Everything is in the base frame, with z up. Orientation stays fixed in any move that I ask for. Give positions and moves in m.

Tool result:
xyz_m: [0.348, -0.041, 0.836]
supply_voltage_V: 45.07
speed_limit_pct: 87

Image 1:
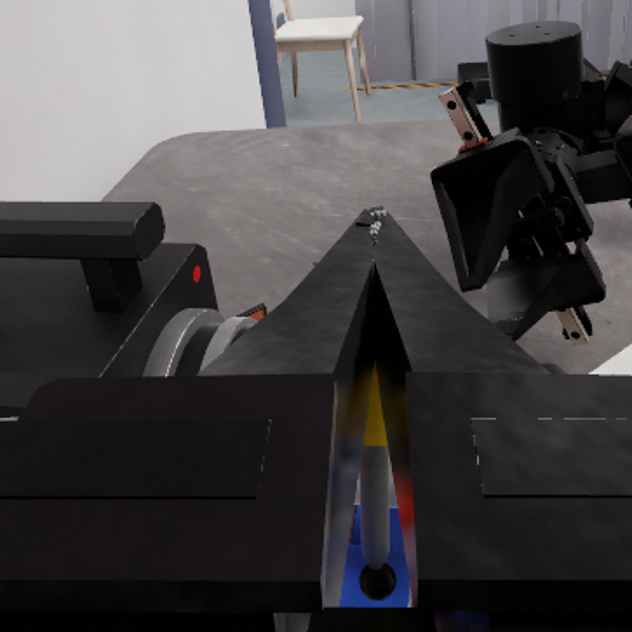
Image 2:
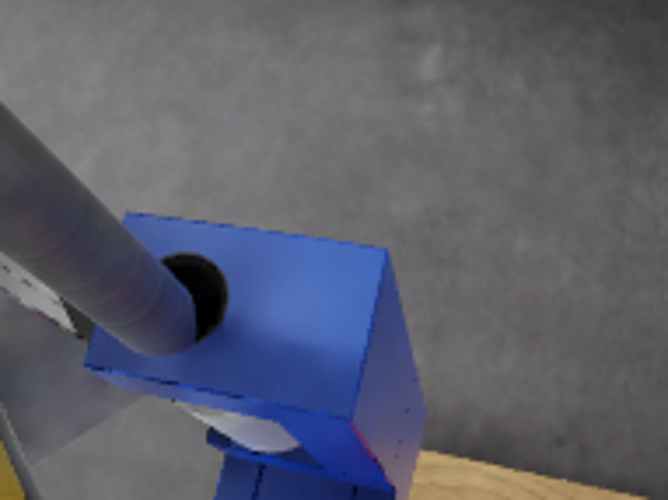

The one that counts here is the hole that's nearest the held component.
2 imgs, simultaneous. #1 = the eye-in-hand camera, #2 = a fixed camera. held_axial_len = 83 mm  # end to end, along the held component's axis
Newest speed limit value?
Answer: 87%
